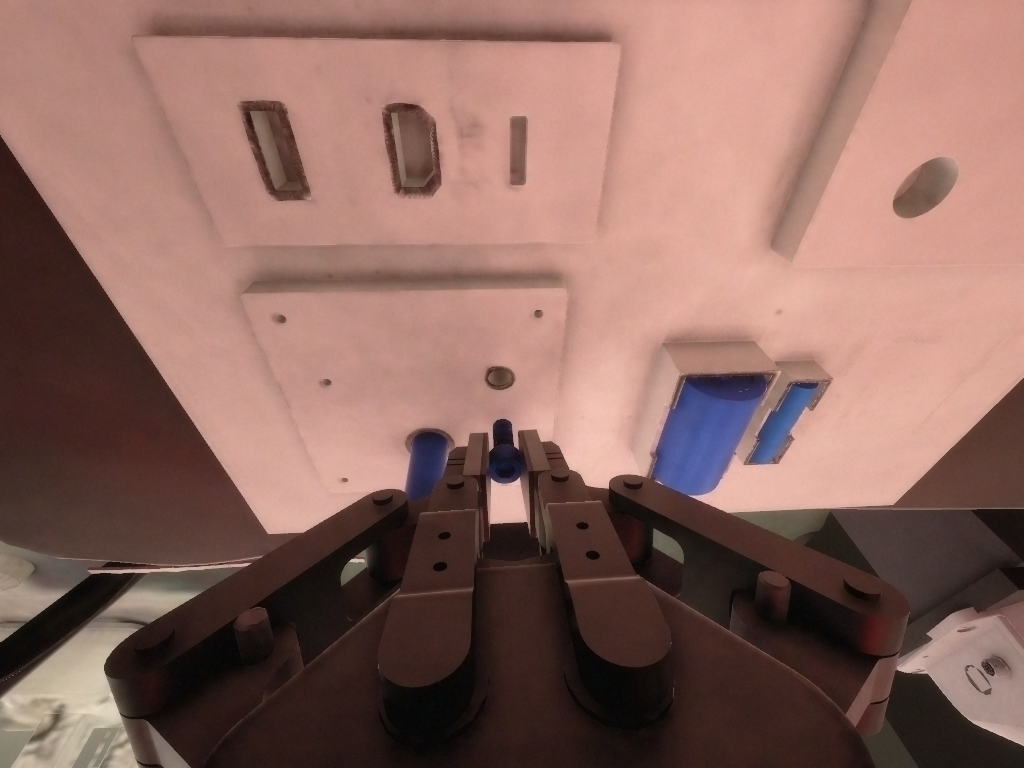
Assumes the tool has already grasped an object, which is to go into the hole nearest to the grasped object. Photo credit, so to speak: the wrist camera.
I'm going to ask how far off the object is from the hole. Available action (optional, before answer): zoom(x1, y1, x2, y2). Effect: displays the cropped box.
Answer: zoom(410, 310, 590, 490)
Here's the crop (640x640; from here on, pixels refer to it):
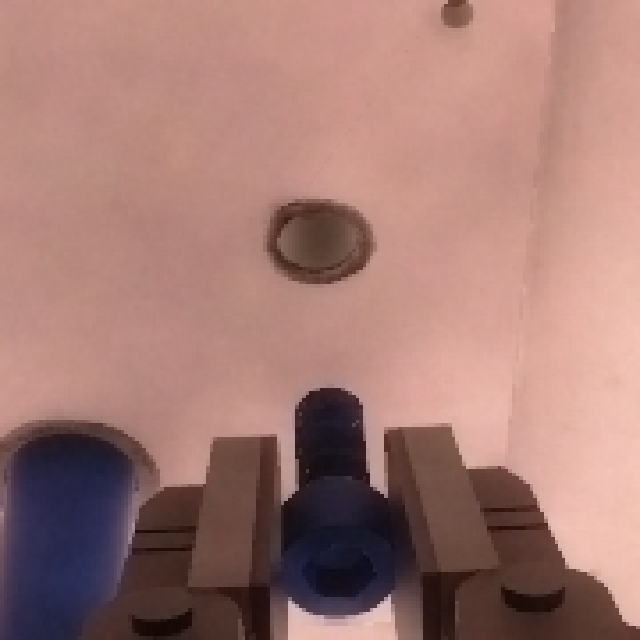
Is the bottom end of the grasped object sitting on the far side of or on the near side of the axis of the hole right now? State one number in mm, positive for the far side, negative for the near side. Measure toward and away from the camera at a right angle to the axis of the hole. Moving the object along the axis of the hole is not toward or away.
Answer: 20
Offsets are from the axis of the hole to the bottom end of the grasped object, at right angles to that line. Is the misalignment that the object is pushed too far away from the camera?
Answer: Yes
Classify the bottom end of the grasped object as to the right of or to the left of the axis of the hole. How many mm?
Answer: 0 mm
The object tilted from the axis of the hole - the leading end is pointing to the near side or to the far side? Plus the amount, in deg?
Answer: 10 degrees to the far side
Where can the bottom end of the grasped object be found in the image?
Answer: (328, 412)
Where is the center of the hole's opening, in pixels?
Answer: (317, 242)
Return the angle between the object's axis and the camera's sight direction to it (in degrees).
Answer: 36
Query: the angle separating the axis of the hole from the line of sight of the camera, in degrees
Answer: 39
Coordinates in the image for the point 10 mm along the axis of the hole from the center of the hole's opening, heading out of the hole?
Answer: (321, 300)
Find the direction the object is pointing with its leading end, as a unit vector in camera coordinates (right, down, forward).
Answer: [-0.06, -0.50, 0.87]
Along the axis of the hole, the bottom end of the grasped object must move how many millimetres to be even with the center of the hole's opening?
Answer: 7 mm
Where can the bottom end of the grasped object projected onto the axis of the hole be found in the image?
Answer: (319, 282)
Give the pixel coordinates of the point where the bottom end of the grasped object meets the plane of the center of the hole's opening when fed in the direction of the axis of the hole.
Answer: (326, 372)
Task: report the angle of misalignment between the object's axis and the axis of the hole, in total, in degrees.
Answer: 10
